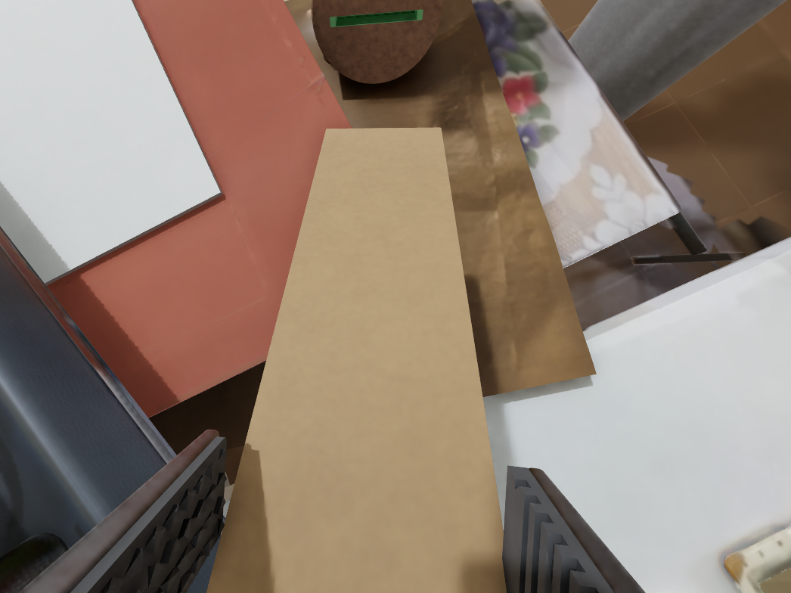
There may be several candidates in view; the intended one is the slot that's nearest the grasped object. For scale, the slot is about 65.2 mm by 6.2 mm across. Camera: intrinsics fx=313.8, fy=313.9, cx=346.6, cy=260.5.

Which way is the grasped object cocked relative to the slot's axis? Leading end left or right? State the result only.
Right
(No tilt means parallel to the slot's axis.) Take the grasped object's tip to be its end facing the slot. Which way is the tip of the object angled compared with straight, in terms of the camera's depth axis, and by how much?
Away from the camera, 4.7°
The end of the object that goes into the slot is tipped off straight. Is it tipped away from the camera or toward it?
away
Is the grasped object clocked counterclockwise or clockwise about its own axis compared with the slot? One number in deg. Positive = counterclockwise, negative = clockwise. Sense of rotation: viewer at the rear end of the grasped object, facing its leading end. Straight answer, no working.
-0.3
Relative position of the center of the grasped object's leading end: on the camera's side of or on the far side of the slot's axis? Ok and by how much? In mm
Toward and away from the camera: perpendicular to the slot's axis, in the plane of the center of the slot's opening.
0 mm
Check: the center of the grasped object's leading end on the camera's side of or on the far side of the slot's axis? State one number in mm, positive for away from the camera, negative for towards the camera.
0
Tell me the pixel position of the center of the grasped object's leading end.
[382, 130]
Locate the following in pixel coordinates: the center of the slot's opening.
[375, 18]
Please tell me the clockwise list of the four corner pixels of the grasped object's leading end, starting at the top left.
[326, 128], [441, 127], [440, 132], [326, 133]
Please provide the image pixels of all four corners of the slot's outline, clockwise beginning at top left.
[335, 17], [417, 10], [416, 19], [335, 26]
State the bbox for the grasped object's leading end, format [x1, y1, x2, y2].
[326, 127, 441, 133]
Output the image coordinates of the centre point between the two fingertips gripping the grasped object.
[361, 502]
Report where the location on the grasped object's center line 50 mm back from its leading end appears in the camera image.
[379, 190]
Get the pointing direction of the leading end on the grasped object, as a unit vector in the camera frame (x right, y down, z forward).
[0.10, -0.79, 0.60]
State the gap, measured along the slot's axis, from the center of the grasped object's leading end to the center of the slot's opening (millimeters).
147 mm
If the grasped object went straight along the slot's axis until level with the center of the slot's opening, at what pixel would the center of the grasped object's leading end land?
[376, 19]
